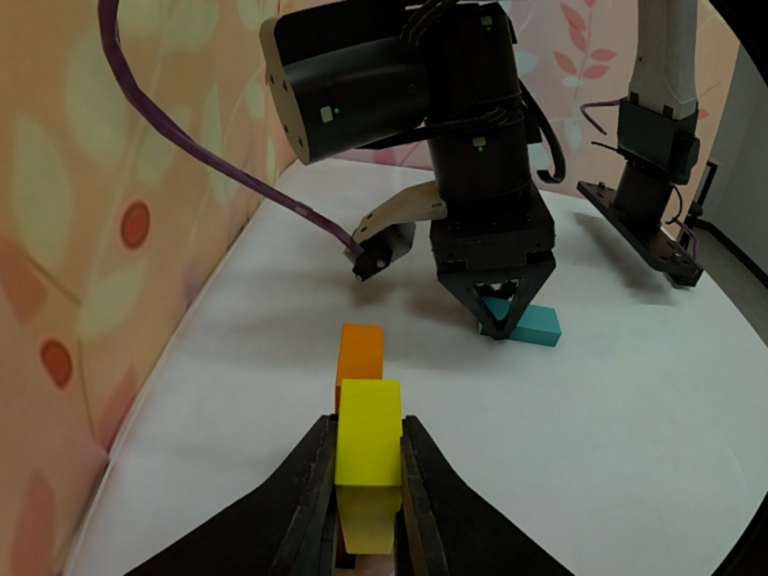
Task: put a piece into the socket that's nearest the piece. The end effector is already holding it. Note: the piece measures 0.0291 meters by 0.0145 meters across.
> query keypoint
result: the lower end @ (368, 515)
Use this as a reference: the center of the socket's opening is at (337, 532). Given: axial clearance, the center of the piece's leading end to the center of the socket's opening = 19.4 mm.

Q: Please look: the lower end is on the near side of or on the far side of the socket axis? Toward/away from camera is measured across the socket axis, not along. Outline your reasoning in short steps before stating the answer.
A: Lower end at (368, 515), socket at (337, 532)
Gap along the axis ≈ 19.4 mm
Pushed straight in, it lands at (365, 530)
Its miss has a component of 4.7 px to the far side
Scale that way ≈ 2.31 px/mm
Offset = 4.7 / 2.31 = 2.0 mm
Answer: Far side

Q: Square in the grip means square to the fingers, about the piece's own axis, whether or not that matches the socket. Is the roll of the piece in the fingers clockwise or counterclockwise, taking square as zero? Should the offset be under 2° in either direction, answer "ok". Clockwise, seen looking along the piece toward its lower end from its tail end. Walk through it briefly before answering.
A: Across its lower end, its midline runs from (347, 515) to (389, 515)
Square in the fingers, that would run from (347, 514) to (389, 516)
So it's rolled about 1° counterclockwise
Answer: ok

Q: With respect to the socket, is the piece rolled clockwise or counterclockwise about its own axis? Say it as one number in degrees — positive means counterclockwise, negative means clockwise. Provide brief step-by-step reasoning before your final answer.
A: Across its lower end, its midline runs from (347, 515) to (389, 515)
Matched to the socket, that would run from (347, 514) to (389, 516)
So it's rolled about 2° counterclockwise
Answer: 2

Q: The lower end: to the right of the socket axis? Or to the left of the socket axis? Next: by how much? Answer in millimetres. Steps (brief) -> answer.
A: Lower end at (368, 515), socket at (337, 532)
Gap along the axis ≈ 19.4 mm
Pushed straight in, it lands at (365, 530)
Its miss has a component of 27.5 px right
Scale that way ≈ 2.59 px/mm
Offset = 27.5 / 2.59 = 10.6 mm
Answer: 10.6 mm right

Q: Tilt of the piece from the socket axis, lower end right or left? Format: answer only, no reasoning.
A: Right

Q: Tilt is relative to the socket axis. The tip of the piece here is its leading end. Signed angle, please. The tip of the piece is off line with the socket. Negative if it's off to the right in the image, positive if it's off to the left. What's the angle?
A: -4°
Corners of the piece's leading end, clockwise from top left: (349, 479), (388, 479), (390, 554), (346, 553)
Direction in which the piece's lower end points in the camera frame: [-0.04, 0.81, 0.59]
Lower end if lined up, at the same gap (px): (337, 517)
